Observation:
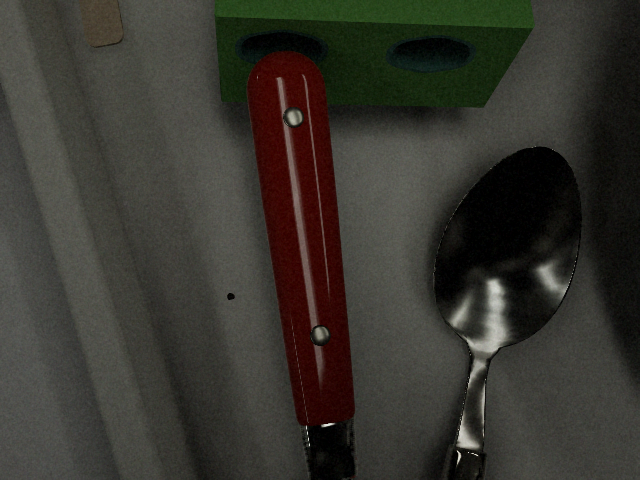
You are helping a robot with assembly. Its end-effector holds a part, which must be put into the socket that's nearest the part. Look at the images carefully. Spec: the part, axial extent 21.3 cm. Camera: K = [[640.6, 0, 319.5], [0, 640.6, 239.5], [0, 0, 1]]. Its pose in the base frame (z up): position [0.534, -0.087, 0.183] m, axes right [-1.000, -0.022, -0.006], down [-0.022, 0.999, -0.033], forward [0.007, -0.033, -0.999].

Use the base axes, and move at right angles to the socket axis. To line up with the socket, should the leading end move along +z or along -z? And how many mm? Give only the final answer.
3.7 mm -z
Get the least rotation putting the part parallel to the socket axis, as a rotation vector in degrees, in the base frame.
[20, 3, -4]
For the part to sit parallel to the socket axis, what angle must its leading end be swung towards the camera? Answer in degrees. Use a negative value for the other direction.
-20
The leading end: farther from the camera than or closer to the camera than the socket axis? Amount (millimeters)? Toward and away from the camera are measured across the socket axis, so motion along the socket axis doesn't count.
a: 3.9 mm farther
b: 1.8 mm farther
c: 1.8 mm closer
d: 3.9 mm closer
d
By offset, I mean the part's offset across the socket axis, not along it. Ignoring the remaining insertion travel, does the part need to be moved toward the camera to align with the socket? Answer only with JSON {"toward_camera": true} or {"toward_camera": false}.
{"toward_camera": false}
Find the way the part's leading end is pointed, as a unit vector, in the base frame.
[0.14, -0.99, 0.04]
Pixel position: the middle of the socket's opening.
(281, 50)
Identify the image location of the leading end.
(281, 51)
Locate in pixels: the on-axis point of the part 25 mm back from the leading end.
(294, 156)
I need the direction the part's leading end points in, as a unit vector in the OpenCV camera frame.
[-0.12, -0.99, 0.00]
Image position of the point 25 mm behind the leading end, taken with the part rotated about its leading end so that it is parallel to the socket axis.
(283, 145)
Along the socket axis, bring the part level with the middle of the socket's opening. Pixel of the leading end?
(281, 39)
